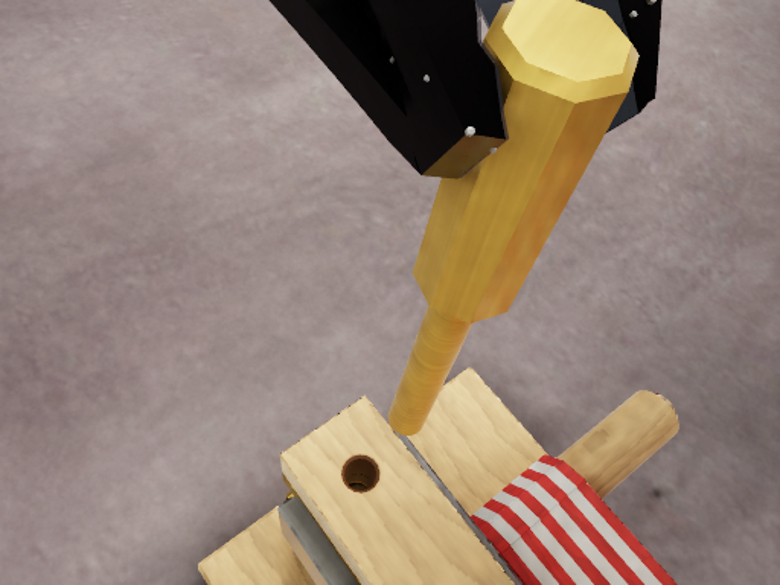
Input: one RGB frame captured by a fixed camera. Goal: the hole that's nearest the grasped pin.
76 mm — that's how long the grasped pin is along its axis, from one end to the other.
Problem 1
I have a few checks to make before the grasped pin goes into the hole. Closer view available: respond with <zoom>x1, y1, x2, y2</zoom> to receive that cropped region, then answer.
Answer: <zoom>230, 320, 470, 560</zoom>
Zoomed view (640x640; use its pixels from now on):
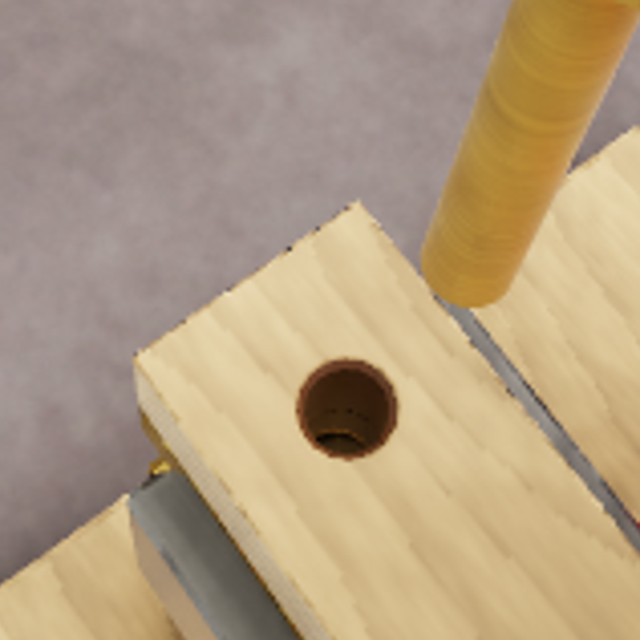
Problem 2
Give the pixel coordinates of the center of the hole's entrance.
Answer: (347, 408)
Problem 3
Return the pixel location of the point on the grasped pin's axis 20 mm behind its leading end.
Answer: (526, 125)
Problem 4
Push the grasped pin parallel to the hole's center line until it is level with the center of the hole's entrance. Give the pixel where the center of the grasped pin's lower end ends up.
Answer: (420, 410)
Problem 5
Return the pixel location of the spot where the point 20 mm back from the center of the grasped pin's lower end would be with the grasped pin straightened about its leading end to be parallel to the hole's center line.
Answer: (506, 141)
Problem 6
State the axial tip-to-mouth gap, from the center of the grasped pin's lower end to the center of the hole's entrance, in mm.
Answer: 31.4
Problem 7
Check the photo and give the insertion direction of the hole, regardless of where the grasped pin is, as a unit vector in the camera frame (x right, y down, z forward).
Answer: [-0.09, 0.50, 0.86]
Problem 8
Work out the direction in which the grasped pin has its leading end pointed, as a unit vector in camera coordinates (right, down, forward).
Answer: [-0.14, 0.54, 0.83]
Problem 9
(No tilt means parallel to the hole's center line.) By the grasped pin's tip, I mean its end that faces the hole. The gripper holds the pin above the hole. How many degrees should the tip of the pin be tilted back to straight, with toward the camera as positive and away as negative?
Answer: -3°
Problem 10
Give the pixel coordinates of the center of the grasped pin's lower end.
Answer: (465, 270)
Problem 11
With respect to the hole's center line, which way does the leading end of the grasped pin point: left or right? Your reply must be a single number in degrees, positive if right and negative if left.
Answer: -2
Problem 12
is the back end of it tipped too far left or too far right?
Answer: right
